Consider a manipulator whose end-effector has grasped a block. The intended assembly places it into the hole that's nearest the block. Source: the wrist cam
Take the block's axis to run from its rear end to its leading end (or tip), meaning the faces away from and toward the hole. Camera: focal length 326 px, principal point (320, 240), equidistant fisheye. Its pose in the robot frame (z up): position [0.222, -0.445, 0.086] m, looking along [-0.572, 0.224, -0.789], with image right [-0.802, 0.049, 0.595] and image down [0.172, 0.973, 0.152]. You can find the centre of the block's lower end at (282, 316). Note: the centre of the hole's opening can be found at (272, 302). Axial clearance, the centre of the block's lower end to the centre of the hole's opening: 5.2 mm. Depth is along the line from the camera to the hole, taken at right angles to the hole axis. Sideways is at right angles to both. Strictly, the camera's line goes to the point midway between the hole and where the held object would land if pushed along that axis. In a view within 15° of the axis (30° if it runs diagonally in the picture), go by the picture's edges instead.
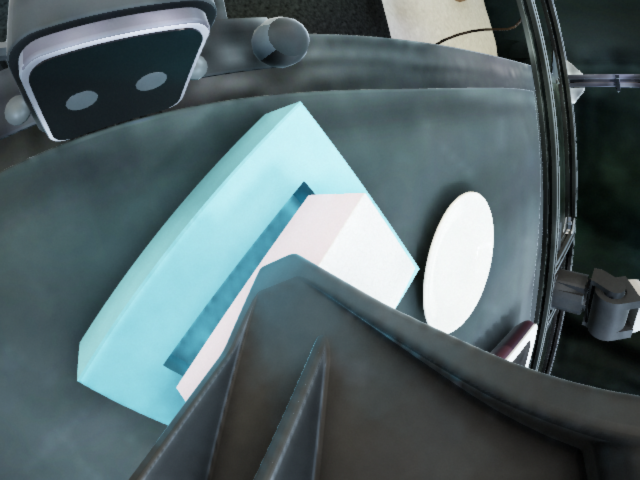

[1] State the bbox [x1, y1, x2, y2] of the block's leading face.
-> [175, 194, 362, 424]

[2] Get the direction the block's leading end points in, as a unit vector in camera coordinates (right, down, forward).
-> [-0.65, -0.08, 0.75]

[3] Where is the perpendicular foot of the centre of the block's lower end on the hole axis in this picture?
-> (280, 307)

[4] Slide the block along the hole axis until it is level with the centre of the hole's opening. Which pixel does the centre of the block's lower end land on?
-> (273, 310)

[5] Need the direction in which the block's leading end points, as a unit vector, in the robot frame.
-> [0.08, 0.06, -0.99]

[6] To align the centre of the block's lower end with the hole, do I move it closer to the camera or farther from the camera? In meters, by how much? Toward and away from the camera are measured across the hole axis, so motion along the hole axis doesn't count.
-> Closer, 0.0022 m

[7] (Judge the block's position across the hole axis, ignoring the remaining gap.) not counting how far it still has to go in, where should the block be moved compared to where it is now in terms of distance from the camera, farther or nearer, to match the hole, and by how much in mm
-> nearer, 2.2 mm

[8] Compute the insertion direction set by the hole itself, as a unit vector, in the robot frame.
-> [0.00, 0.00, -1.00]

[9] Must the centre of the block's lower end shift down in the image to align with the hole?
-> No

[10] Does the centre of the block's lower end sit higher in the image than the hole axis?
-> No

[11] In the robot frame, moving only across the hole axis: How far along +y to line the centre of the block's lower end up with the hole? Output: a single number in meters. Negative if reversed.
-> -0.0030

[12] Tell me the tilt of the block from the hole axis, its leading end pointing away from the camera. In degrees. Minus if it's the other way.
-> -1

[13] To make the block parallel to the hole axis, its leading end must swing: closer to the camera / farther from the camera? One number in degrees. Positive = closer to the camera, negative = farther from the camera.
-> -1

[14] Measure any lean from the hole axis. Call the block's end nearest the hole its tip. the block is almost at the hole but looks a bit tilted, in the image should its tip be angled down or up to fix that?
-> its tip should be angled up.

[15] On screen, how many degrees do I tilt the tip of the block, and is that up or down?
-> 6°, up
